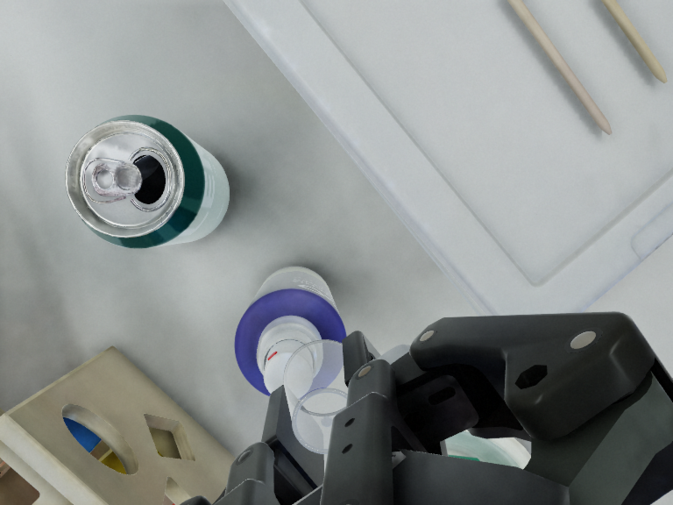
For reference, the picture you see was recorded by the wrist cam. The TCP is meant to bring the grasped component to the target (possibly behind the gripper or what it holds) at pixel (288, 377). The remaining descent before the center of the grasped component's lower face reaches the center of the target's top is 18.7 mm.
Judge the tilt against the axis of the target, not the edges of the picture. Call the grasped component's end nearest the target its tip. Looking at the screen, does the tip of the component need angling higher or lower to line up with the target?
Lower
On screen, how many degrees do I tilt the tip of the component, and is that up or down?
6°, down
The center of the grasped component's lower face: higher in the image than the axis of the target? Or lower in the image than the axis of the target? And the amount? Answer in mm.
higher, 4.6 mm
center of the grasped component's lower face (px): (323, 377)
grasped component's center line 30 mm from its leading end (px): (326, 419)
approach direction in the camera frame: [-0.06, -0.05, 1.00]
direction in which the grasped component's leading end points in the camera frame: [-0.05, -0.16, 0.99]
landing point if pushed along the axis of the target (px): (321, 363)
